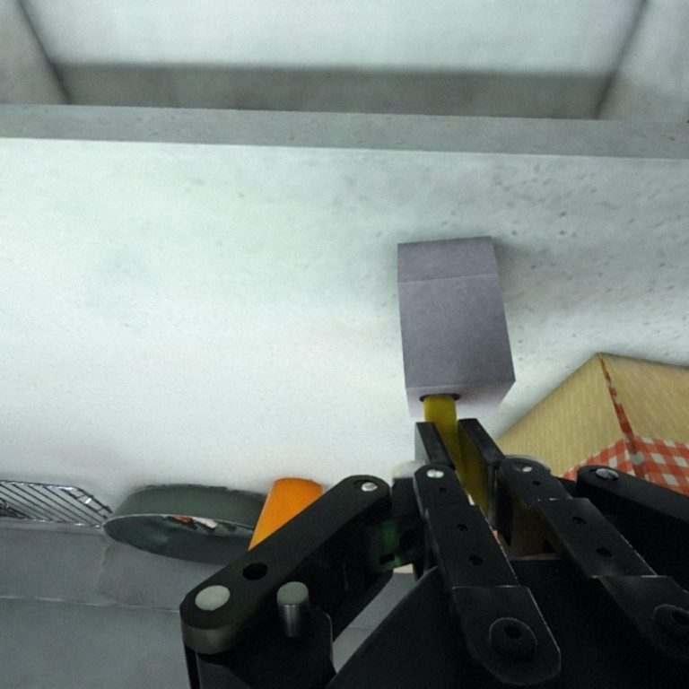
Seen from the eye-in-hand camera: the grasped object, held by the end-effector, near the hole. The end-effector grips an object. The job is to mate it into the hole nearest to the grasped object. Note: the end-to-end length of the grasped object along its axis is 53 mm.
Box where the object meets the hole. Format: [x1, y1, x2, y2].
[400, 360, 500, 460]
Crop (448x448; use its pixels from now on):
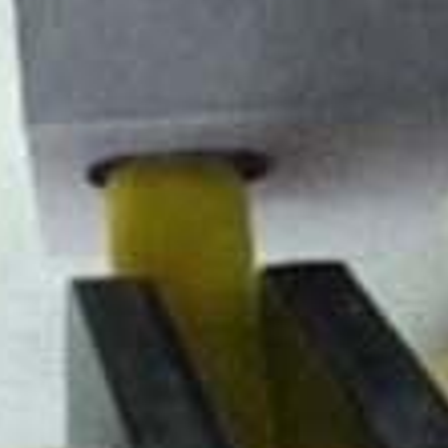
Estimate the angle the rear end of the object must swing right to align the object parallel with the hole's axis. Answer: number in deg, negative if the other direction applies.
0.1
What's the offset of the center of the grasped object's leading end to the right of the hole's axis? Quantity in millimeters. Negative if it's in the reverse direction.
-0.4
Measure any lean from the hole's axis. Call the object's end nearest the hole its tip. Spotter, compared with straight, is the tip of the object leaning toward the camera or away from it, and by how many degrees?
Away from the camera, 8.0°
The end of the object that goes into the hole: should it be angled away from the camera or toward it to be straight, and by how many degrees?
Toward the camera, 8.0°
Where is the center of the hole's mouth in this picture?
[178, 171]
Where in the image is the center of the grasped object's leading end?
[173, 171]
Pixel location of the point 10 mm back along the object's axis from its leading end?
[184, 279]
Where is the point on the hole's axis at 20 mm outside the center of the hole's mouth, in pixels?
[201, 397]
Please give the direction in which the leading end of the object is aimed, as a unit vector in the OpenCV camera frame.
[0.01, -0.88, 0.48]
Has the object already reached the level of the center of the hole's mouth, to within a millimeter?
yes
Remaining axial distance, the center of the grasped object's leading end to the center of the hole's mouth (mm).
0.4 mm
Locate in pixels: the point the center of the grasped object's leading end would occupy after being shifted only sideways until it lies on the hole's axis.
[178, 176]
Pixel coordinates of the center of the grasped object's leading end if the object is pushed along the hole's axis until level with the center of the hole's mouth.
[173, 166]
